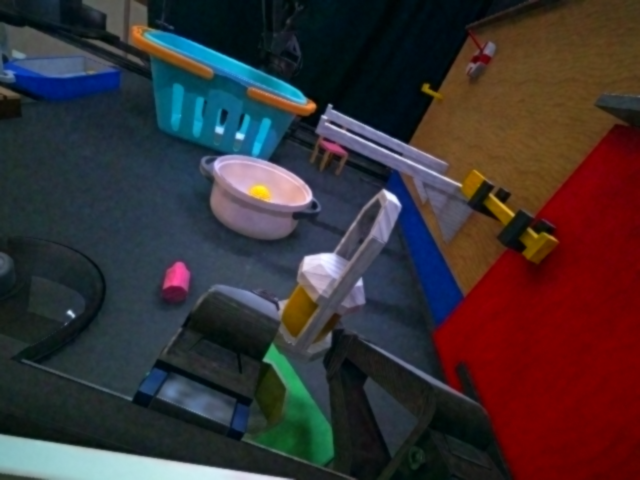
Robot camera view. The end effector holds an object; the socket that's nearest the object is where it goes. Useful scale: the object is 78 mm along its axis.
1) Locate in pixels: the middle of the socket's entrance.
(248, 390)
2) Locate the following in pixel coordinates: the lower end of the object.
(295, 334)
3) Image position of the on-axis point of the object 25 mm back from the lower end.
(321, 297)
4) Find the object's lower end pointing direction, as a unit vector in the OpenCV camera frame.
[-0.49, 0.78, 0.40]
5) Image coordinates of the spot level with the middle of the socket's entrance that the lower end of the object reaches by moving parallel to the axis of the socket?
(275, 371)
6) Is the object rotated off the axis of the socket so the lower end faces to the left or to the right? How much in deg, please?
5 deg left
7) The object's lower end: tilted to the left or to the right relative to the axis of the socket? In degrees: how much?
5 deg left
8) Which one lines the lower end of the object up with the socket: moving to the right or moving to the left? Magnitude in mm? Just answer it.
8 mm left
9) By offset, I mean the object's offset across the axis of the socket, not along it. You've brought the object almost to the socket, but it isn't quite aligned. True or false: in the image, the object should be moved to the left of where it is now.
True
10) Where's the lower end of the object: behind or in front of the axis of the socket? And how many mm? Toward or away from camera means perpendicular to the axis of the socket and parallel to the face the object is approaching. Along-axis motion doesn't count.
16 mm behind
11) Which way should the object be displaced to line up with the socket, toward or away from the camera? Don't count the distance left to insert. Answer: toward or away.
toward
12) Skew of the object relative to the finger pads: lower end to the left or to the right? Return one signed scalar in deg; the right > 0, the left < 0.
0
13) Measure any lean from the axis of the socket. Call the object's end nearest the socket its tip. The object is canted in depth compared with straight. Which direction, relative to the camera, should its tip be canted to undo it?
Away from the camera
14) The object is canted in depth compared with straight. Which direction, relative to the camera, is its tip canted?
Toward the camera
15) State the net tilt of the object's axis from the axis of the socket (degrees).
7
